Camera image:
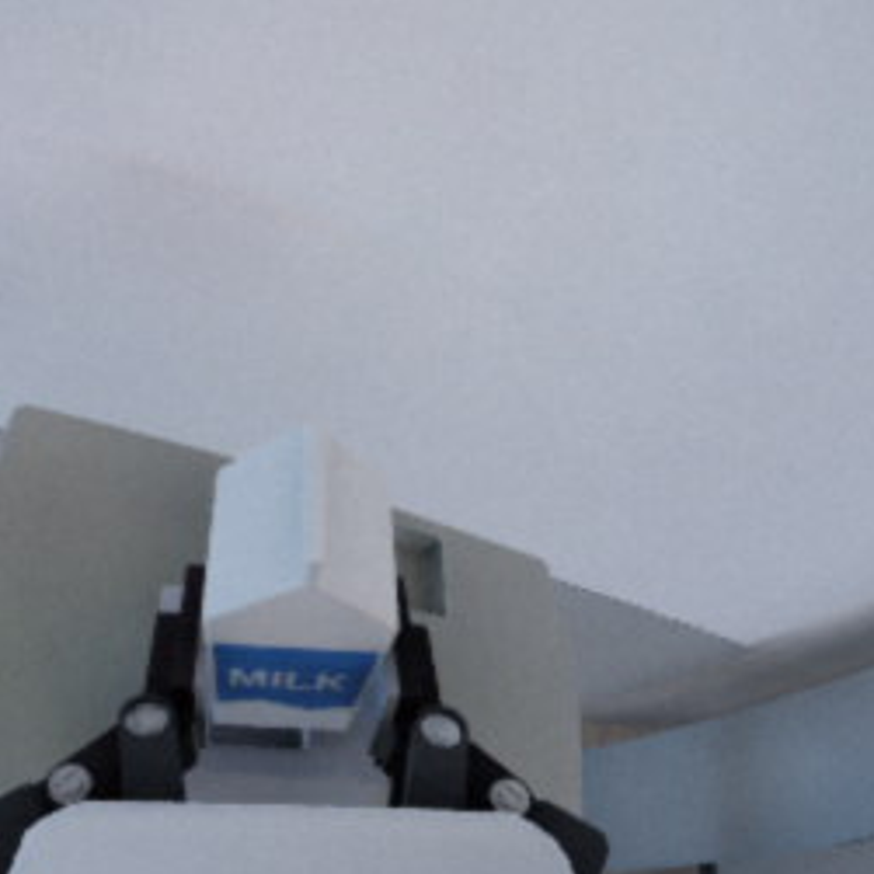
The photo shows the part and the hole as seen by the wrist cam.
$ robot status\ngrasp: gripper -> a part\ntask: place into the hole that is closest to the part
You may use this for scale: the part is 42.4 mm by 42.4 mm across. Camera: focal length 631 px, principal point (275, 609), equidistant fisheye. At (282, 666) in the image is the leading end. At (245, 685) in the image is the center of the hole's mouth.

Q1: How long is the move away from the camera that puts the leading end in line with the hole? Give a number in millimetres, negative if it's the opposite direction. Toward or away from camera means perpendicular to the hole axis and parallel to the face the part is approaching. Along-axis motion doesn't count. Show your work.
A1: Leading end at (282, 666), hole at (245, 685)
Gap along the axis ≈ 13.2 mm
Pushed straight in, it lands at (279, 684)
Its miss has a component of 4.4 px farther from the camera
Scale that way ≈ 2.62 px/mm
Offset = 4.4 / 2.62 = 1.7 mm
So: -1.7
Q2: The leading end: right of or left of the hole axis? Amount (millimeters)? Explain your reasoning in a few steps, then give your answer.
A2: Leading end at (282, 666), hole at (245, 685)
Gap along the axis ≈ 13.2 mm
Pushed straight in, it lands at (279, 684)
Its miss has a component of 33.7 px right
Scale that way ≈ 2.9 px/mm
Offset = 33.7 / 2.9 = 11.6 mm
So: right, 11.6 mm
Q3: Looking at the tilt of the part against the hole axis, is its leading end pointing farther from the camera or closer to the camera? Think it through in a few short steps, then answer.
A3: If it were straight, the part would be seen about 27° from end-on
It's seen about 23° from end-on
Its tail end leans 27 - 23 = 4° closer to the camera, so its leading end points farther from the camera
So: farther
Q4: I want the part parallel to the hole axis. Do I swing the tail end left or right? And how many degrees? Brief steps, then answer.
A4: Leading end at (282, 666)
50 mm back along its center line: (294, 591)
If it were straight, that would be at (294, 579)
The difference has a component of 1.3 px right
At about 3.88 px/mm, that's 1.3 / 3.88 = 0.3 mm
Its tail end leans asin(0.3 / 50) = 0° that way
So: 0°
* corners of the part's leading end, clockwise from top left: (222, 606), (345, 613), (346, 731), (213, 724)
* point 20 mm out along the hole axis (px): (246, 658)
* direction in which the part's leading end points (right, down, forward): [-0.05, 0.46, 0.88]
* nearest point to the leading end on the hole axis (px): (246, 668)
